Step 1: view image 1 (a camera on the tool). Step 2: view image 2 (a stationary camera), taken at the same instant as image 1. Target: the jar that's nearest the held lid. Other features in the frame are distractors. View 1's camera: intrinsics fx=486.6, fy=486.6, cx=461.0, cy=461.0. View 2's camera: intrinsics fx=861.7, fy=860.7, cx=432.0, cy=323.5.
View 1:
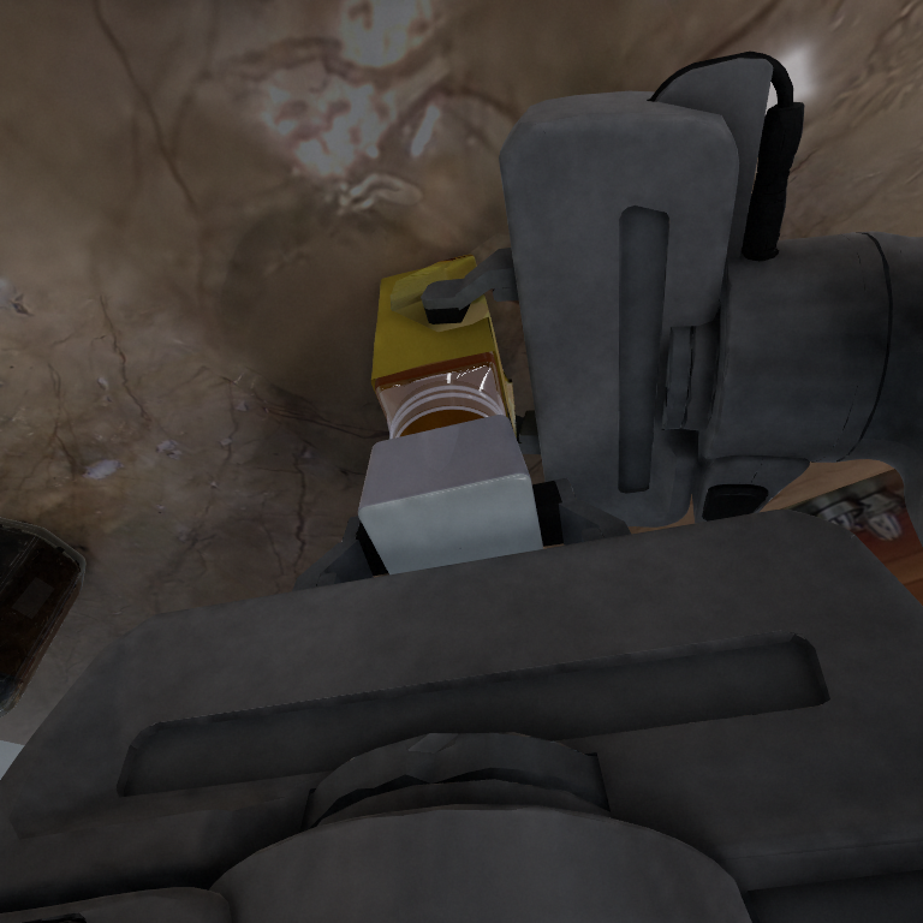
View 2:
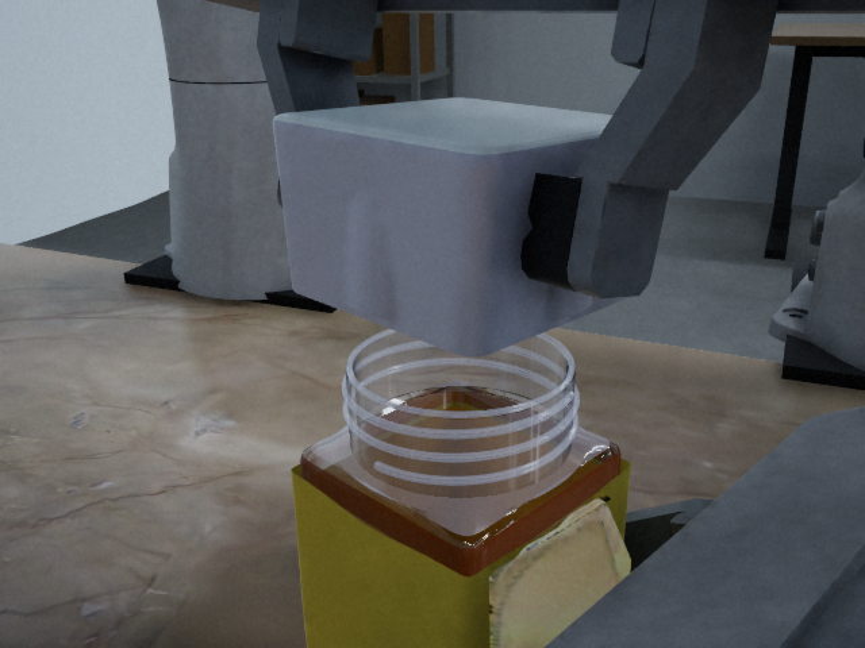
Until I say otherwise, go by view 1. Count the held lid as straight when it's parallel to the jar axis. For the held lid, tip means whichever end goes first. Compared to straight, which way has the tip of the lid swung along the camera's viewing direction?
Away from the camera
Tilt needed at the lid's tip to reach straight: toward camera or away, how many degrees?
Toward, 3°
